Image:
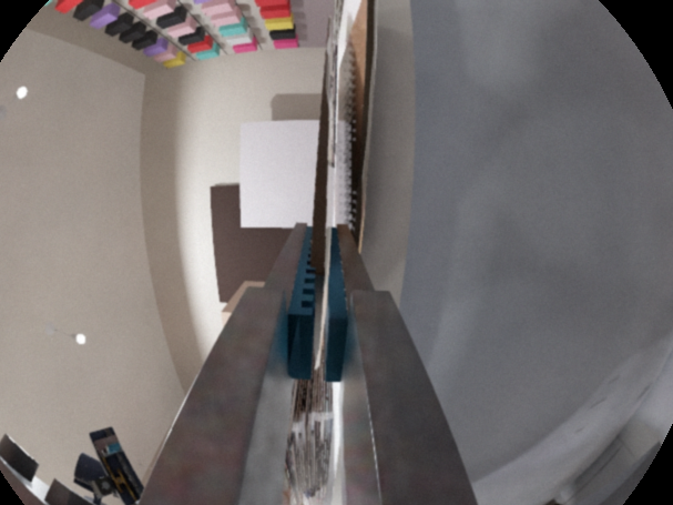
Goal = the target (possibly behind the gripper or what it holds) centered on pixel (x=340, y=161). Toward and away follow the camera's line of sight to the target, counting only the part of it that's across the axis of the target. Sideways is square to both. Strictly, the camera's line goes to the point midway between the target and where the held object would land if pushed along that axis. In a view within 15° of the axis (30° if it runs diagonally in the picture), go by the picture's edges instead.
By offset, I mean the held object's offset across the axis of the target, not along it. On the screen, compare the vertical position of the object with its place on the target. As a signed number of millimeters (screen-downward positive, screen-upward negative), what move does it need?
-11.2 mm
